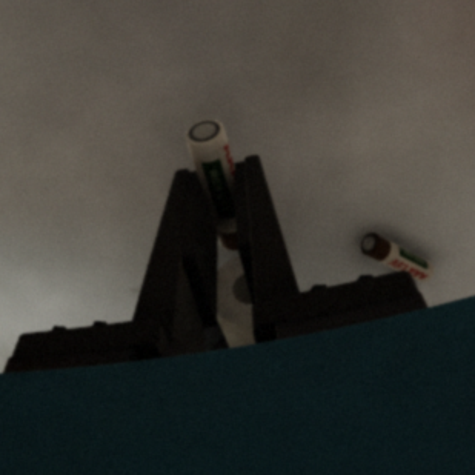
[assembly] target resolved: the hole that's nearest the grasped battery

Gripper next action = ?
It's lined up and straight, so slide it straight in.
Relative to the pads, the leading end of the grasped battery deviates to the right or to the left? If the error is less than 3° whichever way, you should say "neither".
neither
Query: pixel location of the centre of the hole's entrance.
(251,287)
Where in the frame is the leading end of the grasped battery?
(237,240)
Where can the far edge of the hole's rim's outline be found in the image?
(246,272)
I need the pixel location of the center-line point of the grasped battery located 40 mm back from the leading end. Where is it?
(207,143)
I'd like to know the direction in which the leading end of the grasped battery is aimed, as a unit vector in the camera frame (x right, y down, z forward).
[0.16, 0.76, 0.63]
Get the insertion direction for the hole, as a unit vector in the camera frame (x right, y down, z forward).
[0.16, 0.75, 0.65]
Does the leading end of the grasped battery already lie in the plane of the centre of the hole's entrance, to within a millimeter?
no
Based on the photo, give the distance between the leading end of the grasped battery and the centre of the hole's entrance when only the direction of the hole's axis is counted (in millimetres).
26 mm
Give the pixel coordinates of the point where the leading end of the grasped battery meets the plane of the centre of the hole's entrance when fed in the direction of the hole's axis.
(251,287)
